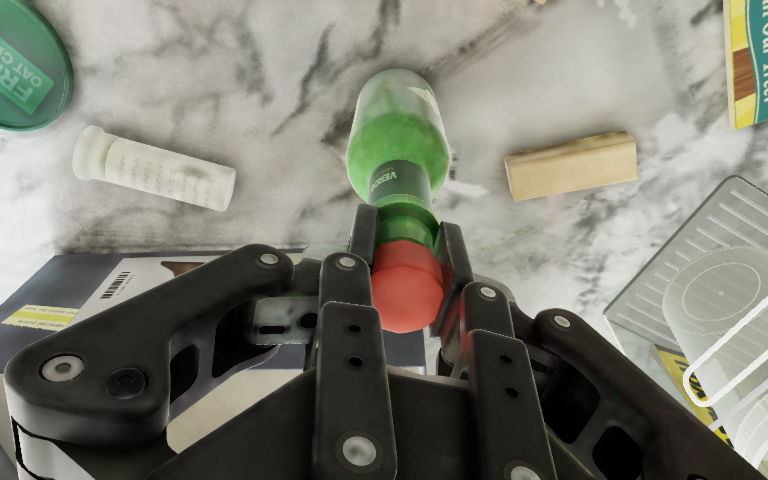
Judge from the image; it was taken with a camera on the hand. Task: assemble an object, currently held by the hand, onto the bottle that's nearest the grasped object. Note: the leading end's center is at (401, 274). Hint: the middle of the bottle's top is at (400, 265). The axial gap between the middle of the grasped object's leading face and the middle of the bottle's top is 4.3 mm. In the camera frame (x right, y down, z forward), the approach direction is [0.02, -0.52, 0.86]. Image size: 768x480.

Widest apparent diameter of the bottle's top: 65 px
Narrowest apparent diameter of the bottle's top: 54 px
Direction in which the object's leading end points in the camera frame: [0.01, -0.45, 0.89]
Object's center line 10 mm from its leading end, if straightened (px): (401, 294)
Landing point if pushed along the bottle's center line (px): (401, 266)
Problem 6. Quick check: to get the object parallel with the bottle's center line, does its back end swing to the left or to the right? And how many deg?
1.0° left
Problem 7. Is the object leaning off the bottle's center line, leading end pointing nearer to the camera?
No
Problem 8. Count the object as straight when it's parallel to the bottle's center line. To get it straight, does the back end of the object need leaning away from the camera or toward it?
Away from the camera
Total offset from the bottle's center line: 0.5 mm
